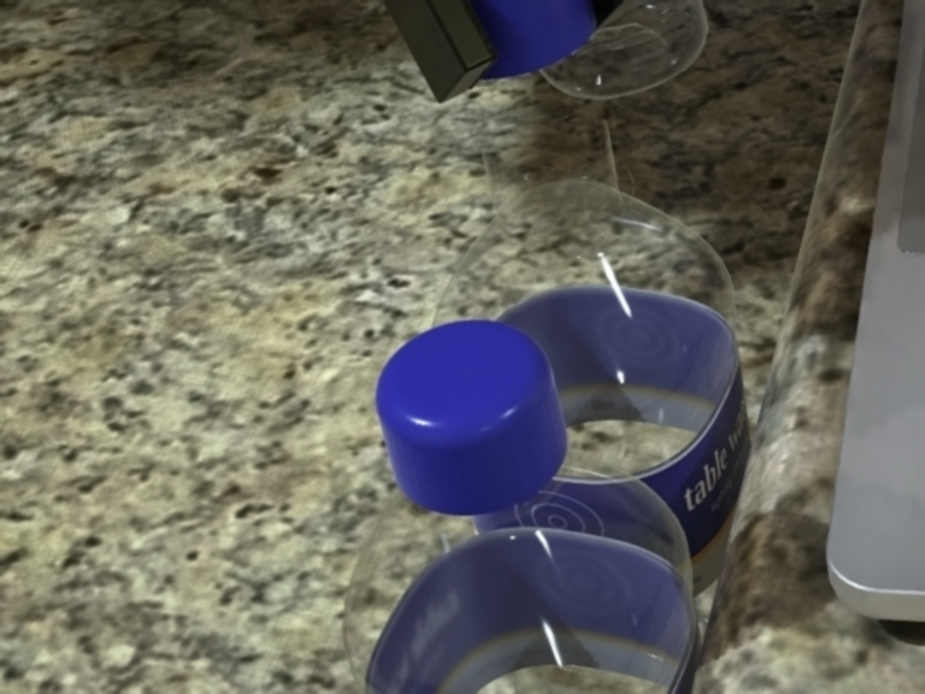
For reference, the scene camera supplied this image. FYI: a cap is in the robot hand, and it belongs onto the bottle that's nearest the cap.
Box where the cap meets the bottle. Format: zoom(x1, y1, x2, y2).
zoom(410, 10, 680, 280)
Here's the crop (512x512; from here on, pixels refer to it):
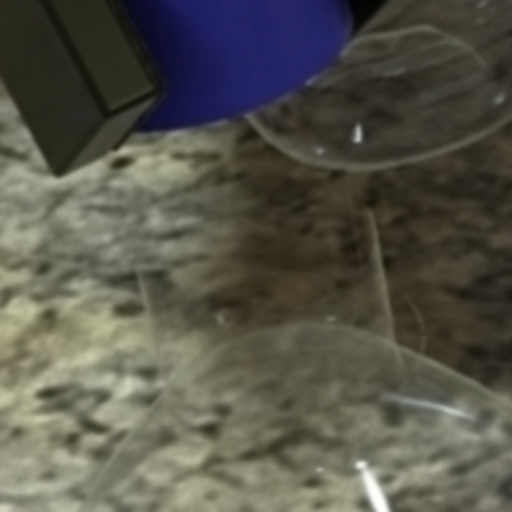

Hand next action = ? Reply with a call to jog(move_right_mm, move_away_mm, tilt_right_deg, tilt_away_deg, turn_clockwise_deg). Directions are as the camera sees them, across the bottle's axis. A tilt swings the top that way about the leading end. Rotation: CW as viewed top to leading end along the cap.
jog(1.6, -3.8, 3, -7, 0)

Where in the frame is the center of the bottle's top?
(255, 246)

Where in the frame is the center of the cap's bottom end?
(203, 59)

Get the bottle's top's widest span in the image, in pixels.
243 px

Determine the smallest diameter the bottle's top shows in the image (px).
140 px

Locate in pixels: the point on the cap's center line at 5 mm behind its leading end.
(192, 15)

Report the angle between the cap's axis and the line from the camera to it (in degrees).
65 degrees

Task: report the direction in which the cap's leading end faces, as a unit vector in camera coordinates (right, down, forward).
[0.24, 0.81, 0.54]

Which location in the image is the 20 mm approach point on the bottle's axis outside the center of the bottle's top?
(224, 86)

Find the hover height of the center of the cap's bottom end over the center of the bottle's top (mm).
21.3 mm

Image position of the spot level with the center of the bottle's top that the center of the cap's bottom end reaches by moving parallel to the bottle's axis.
(237, 228)
